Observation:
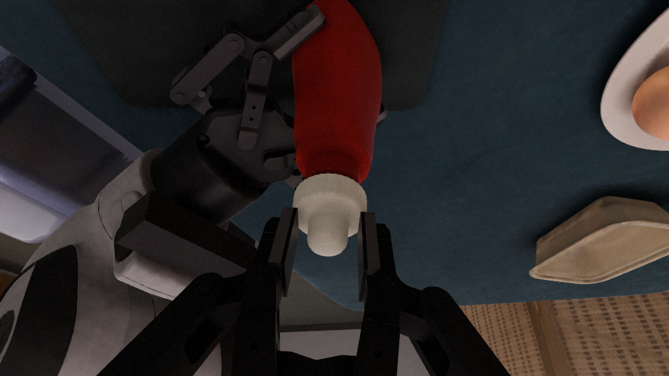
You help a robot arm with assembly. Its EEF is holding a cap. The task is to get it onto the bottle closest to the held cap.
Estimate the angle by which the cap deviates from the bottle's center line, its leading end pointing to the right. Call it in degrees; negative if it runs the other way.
0

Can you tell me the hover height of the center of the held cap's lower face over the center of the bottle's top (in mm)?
8.0

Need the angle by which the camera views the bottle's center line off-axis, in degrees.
54

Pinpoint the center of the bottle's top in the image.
(331, 185)

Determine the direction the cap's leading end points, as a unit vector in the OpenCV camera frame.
[0.04, -0.71, 0.70]

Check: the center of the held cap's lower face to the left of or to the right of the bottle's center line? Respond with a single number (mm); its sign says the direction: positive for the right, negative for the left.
0.0

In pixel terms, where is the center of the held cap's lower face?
(330, 199)

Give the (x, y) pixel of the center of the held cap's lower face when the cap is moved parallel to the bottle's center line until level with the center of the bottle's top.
(331, 187)

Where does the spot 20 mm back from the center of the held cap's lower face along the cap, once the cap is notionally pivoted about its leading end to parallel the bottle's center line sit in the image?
(327, 233)

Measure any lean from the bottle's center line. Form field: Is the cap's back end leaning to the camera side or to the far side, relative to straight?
The back end leans 9° to the camera side.

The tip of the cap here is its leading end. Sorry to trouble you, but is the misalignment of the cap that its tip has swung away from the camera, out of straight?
Yes

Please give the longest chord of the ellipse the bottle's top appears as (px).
55

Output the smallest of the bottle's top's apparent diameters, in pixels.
32

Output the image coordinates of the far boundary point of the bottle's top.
(330, 200)
